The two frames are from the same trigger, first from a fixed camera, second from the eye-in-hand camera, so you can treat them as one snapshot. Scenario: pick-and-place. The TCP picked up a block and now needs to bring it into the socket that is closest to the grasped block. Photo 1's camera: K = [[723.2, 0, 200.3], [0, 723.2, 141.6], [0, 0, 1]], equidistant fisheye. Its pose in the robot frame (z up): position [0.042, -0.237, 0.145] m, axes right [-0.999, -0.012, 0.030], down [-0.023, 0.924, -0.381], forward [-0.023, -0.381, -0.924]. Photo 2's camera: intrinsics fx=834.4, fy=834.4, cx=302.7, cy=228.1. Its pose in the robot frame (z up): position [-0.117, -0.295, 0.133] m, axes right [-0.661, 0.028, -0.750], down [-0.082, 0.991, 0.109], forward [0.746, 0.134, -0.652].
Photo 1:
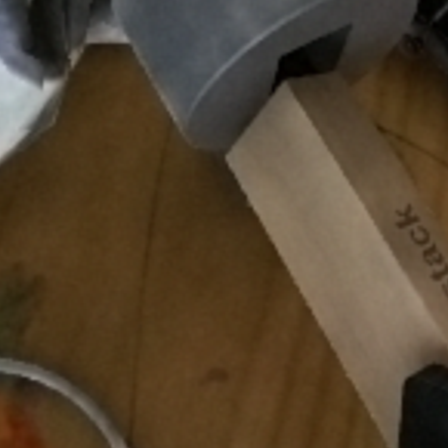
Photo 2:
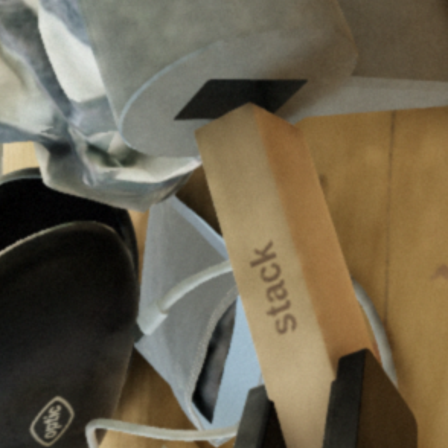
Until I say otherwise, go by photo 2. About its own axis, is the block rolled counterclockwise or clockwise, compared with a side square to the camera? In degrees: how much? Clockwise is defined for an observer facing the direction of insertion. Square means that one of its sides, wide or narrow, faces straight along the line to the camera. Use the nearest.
counterclockwise, 24°

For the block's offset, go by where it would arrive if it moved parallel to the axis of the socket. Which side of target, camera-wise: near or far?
Far.

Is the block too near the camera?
No

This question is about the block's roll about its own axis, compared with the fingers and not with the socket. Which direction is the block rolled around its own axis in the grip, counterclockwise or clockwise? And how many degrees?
counterclockwise, 1°

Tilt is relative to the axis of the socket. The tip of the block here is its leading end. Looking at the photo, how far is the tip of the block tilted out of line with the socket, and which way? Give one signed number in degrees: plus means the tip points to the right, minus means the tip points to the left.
4°

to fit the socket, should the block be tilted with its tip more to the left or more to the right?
left

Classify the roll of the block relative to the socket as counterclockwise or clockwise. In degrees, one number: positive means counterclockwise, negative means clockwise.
-27

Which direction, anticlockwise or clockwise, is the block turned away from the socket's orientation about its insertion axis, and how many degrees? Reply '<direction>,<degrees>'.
clockwise,27

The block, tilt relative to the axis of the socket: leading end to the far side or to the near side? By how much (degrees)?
far side, 1°
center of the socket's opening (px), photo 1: (306, 72)
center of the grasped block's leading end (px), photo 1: (279, 114)
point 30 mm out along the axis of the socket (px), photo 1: (395, 210)
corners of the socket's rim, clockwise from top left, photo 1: (280, 56), (354, 21), (328, 86), (263, 118)
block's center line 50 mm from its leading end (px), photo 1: (422, 351)
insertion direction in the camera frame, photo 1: [-0.48, -0.82, 0.32]
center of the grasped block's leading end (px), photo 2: (250, 129)
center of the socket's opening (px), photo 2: (241, 99)
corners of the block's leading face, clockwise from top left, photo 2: (191, 130), (250, 100), (303, 128), (249, 154)
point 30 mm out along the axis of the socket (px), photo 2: (292, 234)
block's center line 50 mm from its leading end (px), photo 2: (318, 356)
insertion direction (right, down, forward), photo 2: [-0.35, -0.90, 0.25]
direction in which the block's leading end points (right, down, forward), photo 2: [-0.29, -0.92, 0.26]
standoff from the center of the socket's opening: 3.2 mm
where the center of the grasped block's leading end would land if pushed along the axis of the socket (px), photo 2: (245, 116)
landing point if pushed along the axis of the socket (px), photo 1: (271, 100)

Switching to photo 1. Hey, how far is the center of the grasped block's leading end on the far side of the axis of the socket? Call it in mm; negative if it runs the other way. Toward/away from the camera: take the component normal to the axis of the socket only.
2.4

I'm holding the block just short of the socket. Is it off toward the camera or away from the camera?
It's off away from the camera.
